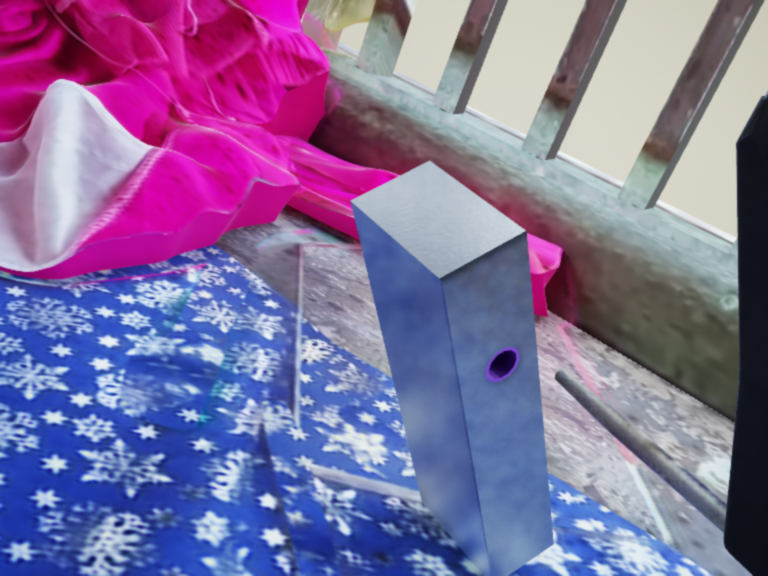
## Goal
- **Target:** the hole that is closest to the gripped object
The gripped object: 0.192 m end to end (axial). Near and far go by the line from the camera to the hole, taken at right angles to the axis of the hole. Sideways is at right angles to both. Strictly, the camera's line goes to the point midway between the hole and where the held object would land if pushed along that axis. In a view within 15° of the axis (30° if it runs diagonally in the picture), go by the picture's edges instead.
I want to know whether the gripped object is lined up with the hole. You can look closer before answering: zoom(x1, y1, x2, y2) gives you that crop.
zoom(450, 210, 700, 460)
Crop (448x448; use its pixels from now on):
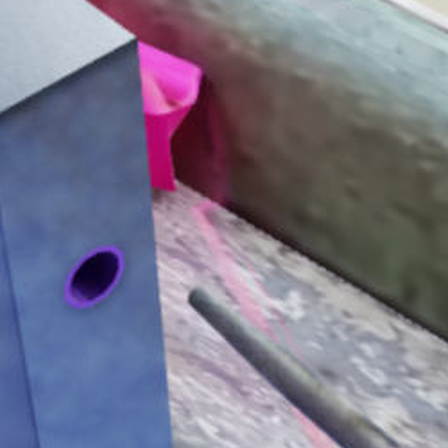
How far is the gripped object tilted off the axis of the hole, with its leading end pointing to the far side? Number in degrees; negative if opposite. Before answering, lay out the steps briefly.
If it were straight, the gripped object would be seen about 57° from end-on
It's seen about 57° from end-on
Its back end leans 57 - 57 = 0°
Final answer: 0
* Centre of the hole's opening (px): (94, 277)
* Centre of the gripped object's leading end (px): (192, 292)
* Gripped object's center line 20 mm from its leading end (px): (304, 389)
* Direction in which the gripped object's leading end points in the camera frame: [-0.52, -0.50, 0.69]
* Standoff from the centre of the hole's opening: 14.4 mm
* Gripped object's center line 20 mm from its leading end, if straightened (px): (304, 389)
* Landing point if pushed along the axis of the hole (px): (120, 230)
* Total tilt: 0 deg
